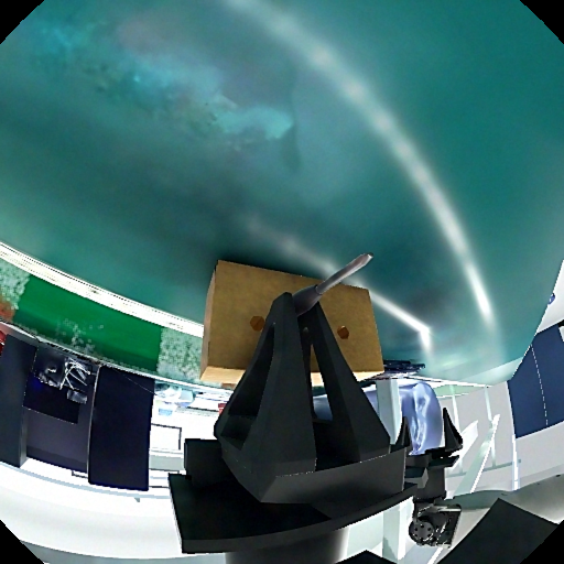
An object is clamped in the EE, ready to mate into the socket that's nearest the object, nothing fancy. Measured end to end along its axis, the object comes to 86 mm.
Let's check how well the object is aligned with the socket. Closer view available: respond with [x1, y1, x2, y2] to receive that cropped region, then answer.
[210, 260, 330, 380]
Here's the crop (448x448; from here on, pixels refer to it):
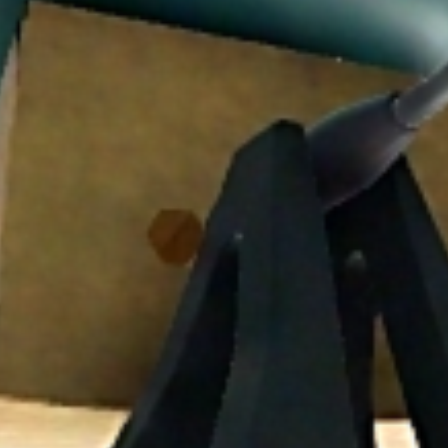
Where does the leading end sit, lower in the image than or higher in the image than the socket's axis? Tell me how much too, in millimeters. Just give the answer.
Lower, 0.6 mm
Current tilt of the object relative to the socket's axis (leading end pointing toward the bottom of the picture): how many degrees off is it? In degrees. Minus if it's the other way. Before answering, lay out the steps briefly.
Leading end at (229, 228)
50 mm back along its center line: (393, 120)
If it were straight, that would be at (375, 67)
The difference has a component of 47.7 px toward the bottom of the picture
At about 7.31 px/mm, that's 47.7 / 7.31 = 6.5 mm
Its rear end leans asin(6.5 / 50) = 7° that way, so its leading end points toward the top of the picture
=> -7
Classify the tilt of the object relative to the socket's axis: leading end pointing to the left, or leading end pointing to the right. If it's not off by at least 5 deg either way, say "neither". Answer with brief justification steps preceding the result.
Leading end at (229, 228)
50 mm back along its center line: (393, 120)
If it were straight, that would be at (375, 67)
The difference has a component of 16.2 px to the right
At about 7.74 px/mm, that's 16.2 / 7.74 = 2.1 mm
Its rear end leans asin(2.1 / 50) = 2° that way, so its leading end points to the left
=> neither
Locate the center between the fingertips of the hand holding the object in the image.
(315, 142)
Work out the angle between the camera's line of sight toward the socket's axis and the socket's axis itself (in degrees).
28 deg
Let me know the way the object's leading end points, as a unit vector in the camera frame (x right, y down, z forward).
[-0.41, 0.38, 0.83]
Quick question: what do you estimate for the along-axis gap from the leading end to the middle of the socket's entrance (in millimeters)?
8.1 mm
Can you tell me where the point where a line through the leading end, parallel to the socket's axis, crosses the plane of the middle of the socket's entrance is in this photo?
(212, 246)
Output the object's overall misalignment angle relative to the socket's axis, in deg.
8 deg
